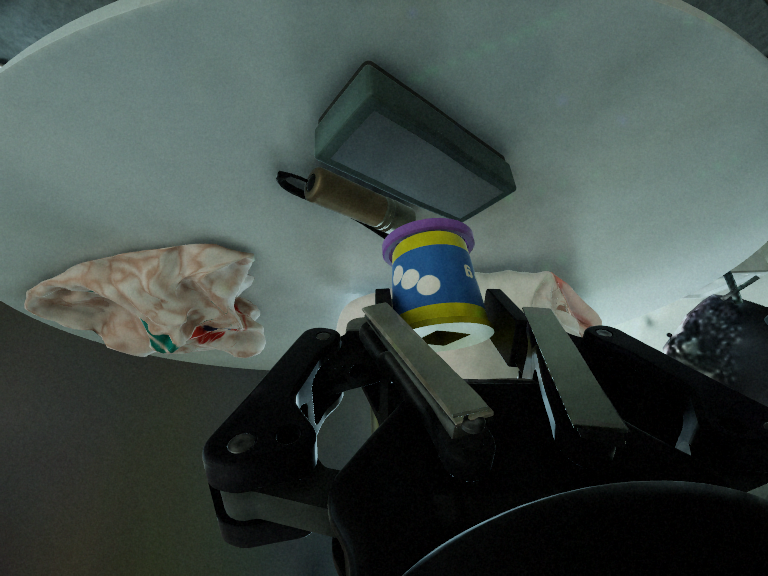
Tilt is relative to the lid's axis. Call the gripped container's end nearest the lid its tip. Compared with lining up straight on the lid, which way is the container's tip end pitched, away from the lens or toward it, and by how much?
Away from the lens, 2.0°

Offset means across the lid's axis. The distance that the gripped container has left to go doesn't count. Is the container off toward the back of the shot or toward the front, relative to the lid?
Toward the front

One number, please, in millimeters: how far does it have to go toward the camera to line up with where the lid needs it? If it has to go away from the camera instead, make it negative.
-13 mm
